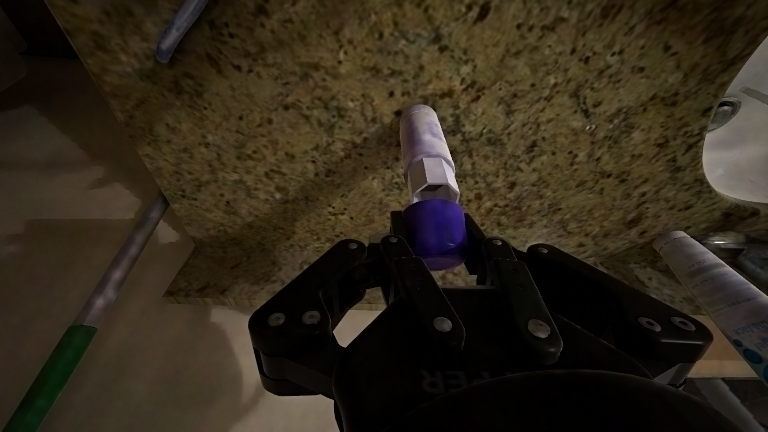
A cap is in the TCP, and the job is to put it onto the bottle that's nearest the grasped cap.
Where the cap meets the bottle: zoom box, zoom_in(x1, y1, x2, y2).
zoom_in(340, 140, 480, 280)
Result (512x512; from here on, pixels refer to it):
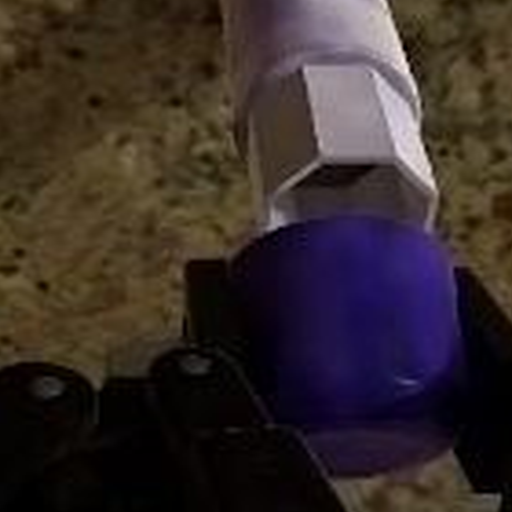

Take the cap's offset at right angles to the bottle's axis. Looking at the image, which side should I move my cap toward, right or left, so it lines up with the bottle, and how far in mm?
Right, 3 mm

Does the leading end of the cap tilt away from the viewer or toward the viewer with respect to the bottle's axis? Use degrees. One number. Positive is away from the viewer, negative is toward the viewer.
-18

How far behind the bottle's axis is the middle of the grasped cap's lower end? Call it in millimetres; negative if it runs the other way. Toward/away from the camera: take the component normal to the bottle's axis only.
0

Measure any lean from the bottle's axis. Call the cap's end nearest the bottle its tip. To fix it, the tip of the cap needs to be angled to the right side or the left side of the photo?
It needs to be angled to the left side.

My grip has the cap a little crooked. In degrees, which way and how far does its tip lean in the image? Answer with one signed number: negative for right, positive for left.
-5°

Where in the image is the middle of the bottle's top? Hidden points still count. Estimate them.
[347, 226]

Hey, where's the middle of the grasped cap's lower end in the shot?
[335, 268]

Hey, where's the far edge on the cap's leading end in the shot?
[348, 314]

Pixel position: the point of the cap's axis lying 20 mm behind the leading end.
[345, 382]

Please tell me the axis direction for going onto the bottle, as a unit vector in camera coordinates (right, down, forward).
[-0.01, -0.69, 0.72]

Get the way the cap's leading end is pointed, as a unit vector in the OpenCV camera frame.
[0.00, -0.88, 0.47]

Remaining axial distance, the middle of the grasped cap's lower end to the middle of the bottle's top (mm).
9 mm

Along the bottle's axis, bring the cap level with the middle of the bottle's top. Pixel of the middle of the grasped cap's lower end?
[327, 230]

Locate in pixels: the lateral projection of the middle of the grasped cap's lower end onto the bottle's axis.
[355, 263]

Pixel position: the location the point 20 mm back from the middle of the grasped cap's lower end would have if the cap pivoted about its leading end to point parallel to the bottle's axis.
[353, 359]

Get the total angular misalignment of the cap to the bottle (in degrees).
19
